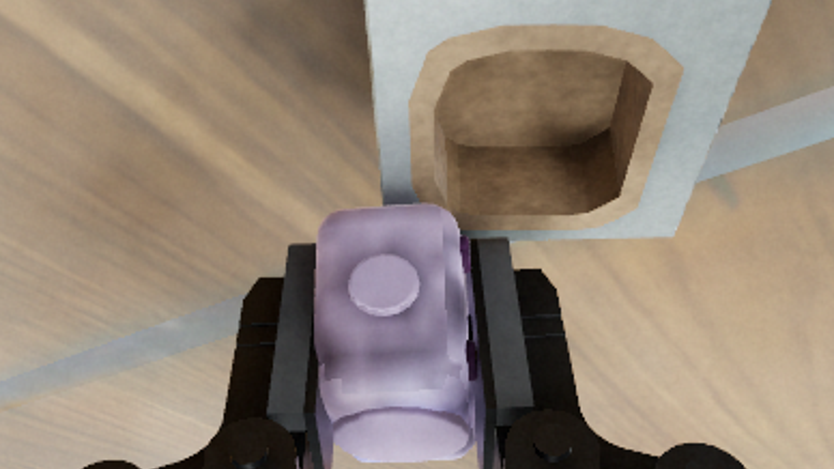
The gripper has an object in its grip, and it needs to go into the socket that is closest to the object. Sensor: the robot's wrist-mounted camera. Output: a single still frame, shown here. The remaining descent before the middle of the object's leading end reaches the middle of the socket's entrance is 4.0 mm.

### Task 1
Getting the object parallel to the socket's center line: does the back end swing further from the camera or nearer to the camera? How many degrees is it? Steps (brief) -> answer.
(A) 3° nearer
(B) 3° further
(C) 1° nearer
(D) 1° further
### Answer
If it were straight, the object would be seen about 58° from end-on
It's seen about 57° from end-on
Its back end leans 58 - 57 = 1° nearer to the camera, so its leading end points further from the camera
So: D

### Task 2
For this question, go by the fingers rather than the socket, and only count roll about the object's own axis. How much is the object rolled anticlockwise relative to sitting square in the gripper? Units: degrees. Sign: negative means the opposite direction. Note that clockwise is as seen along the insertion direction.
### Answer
+6

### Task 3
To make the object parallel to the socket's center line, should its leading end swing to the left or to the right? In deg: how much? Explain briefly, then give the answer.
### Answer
Leading end at [397, 251]
30 mm back along its center line: [399, 415]
If it were straight, that would be at [398, 417]
The difference has a component of 1.2 px to the right
At about 6.49 px/mm, that's 1.2 / 6.49 = 0.2 mm
Its back end leans asin(0.2 / 30) = 0° that way
So: 0°

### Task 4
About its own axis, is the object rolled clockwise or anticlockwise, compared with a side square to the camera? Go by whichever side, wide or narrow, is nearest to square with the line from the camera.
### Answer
anticlockwise

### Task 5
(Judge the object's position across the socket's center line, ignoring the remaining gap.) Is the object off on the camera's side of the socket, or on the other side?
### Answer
the other side
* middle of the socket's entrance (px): [534, 143]
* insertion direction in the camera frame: [-0.01, -0.88, 0.47]
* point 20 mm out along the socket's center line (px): [545, 258]
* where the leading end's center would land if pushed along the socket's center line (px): [397, 230]
